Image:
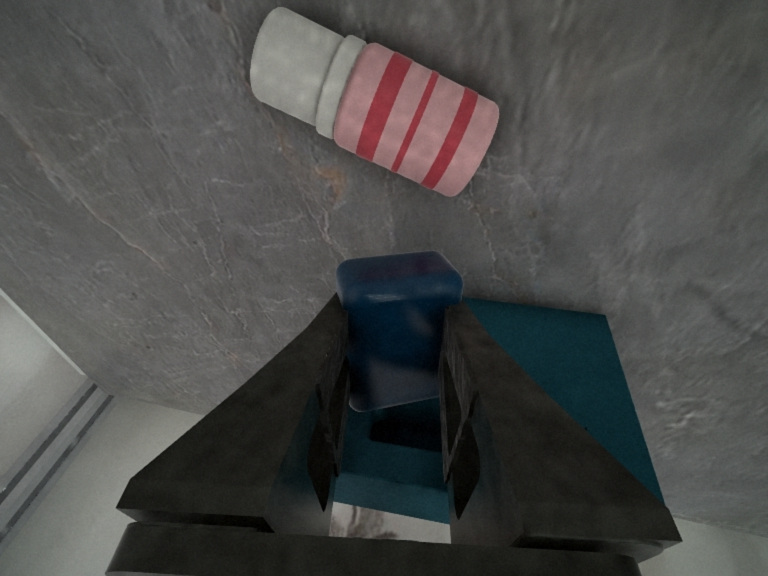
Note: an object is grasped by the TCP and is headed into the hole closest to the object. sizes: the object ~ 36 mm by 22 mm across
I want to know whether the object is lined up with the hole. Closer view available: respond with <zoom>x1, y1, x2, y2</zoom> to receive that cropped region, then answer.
<zoom>200, 210, 500, 510</zoom>
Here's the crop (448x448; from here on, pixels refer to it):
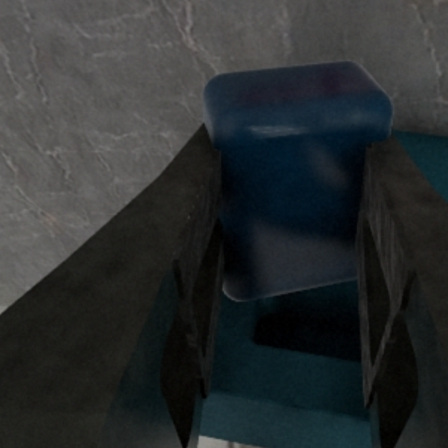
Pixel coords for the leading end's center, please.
(290, 264)
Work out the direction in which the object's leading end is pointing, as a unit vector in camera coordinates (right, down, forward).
[-0.01, 0.86, 0.51]
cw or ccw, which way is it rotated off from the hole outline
ccw
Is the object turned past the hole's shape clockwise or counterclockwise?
counterclockwise
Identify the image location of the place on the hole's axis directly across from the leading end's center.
(322, 276)
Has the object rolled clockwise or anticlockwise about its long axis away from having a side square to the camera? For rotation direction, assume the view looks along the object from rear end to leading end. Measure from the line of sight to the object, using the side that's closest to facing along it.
anticlockwise
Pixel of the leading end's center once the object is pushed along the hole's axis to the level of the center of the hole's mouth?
(288, 299)
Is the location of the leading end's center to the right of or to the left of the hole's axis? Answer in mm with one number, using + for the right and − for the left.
-7.9
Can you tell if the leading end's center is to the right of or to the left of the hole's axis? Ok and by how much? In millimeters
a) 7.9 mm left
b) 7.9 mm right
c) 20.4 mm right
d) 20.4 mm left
a
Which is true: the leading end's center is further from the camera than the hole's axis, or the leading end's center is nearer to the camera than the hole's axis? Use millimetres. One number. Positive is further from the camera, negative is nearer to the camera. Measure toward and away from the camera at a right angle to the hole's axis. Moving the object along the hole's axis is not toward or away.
+2.3
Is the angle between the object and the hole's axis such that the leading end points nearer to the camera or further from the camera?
nearer
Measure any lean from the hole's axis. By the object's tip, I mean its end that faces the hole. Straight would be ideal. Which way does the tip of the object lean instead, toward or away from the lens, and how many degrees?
Toward the lens, 14°
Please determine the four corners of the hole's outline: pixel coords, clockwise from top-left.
(256, 260), (391, 281), (388, 367), (238, 341)
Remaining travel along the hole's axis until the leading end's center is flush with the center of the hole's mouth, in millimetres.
17.3 mm
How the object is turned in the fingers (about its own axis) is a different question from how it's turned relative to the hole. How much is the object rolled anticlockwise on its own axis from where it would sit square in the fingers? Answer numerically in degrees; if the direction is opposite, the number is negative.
+18
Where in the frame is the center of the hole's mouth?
(318, 310)
